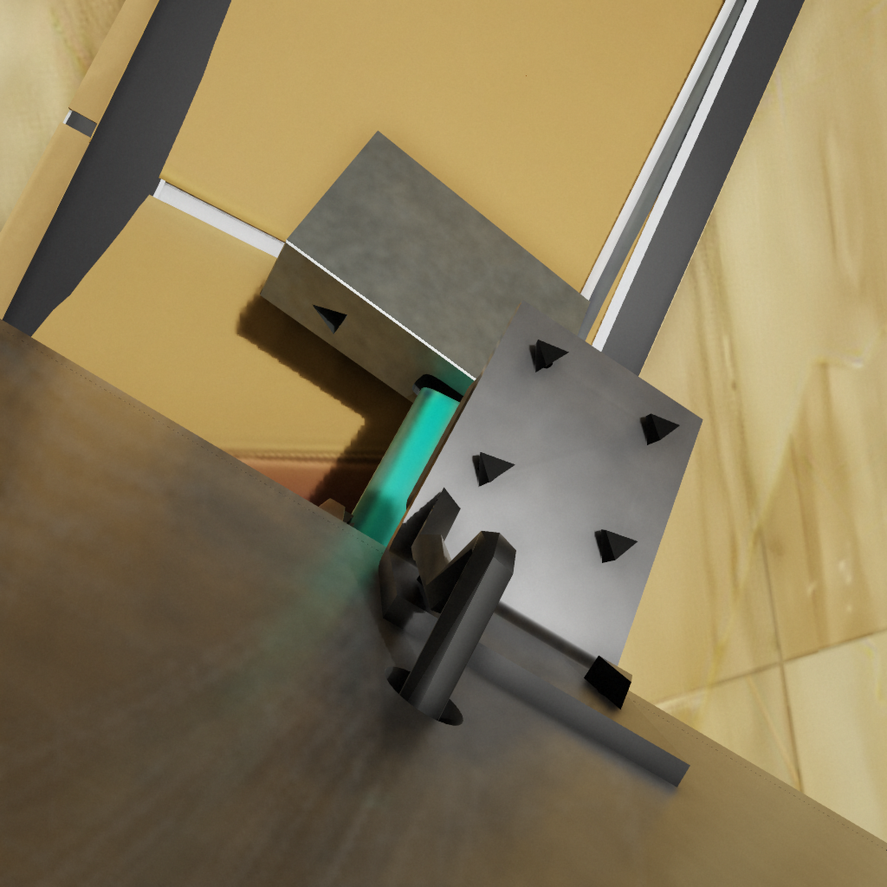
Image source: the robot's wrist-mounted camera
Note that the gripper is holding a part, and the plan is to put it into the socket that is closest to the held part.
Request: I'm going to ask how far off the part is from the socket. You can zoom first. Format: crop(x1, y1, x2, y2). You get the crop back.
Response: crop(310, 340, 580, 610)
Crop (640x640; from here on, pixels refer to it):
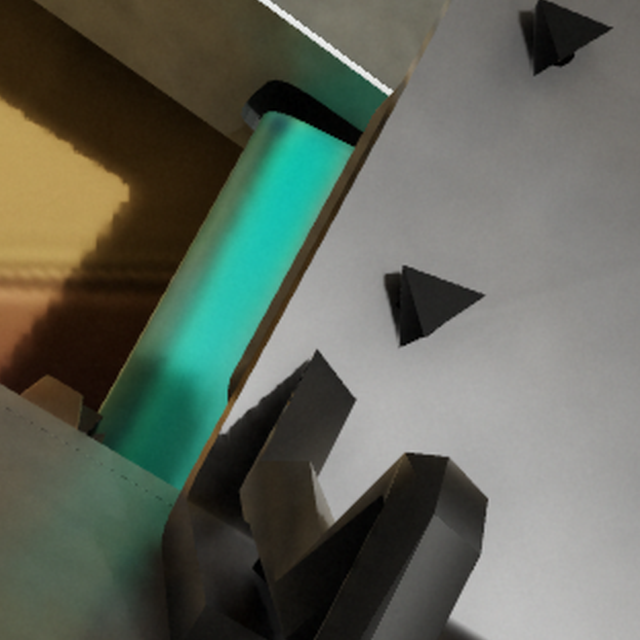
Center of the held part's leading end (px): (346,162)
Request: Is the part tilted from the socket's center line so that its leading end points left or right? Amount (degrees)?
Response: Right, 1 degree
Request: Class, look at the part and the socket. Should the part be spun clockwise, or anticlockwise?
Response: clockwise
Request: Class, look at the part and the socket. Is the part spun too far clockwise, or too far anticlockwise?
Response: anticlockwise
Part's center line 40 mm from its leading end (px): (208,436)
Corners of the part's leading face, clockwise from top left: (276,95), (441,181), (412,227), (254,145)
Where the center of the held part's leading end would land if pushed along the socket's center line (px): (346,161)
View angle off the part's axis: 53 degrees
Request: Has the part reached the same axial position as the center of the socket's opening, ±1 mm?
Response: Yes
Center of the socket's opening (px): (334,151)
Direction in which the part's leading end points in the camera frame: [0.37, -0.74, 0.56]
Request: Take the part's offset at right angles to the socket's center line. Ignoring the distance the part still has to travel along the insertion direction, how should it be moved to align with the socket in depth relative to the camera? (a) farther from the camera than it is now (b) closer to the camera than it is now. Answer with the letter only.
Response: b
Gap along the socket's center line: 0 mm
